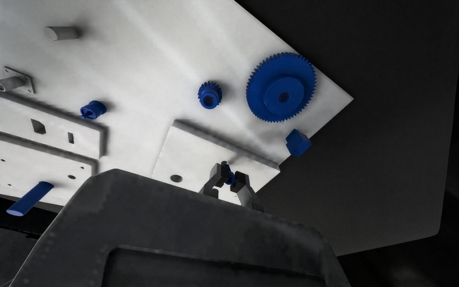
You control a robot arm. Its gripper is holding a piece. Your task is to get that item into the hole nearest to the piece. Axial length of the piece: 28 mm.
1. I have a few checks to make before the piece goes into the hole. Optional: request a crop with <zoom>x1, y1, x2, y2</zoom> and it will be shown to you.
<zoom>180, 130, 280, 230</zoom>
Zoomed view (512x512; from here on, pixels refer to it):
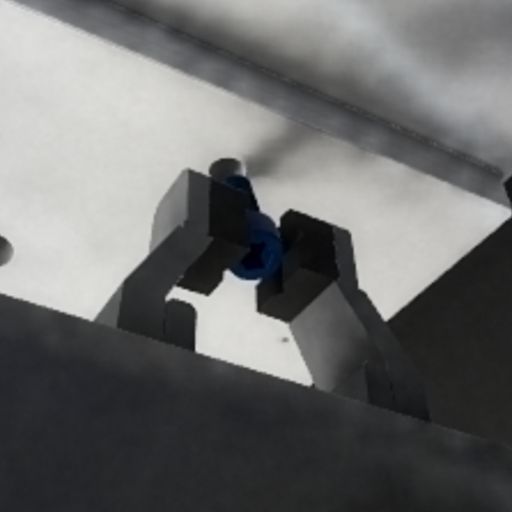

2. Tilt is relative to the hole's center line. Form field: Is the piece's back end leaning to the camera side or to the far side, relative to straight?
The back end leans 18° to the camera side.

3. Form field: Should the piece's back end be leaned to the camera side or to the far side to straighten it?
The back end should be leaned 18° to the far side.

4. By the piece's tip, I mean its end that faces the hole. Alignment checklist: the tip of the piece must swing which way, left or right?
right

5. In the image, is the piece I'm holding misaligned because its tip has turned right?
No
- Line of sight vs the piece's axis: 31 degrees
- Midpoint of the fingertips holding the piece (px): (252, 211)
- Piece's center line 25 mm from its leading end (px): (252, 247)
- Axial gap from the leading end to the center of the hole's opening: 4.6 mm

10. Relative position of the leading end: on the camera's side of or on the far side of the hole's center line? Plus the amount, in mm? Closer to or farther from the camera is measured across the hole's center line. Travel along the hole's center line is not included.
Far side, 1.1 mm
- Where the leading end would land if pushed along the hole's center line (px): (234, 174)
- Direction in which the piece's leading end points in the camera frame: [-0.17, -0.36, 0.92]
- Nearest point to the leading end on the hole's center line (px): (227, 185)
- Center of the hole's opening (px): (227, 171)
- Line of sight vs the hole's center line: 47 degrees
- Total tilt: 19 degrees
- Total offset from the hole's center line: 2.1 mm
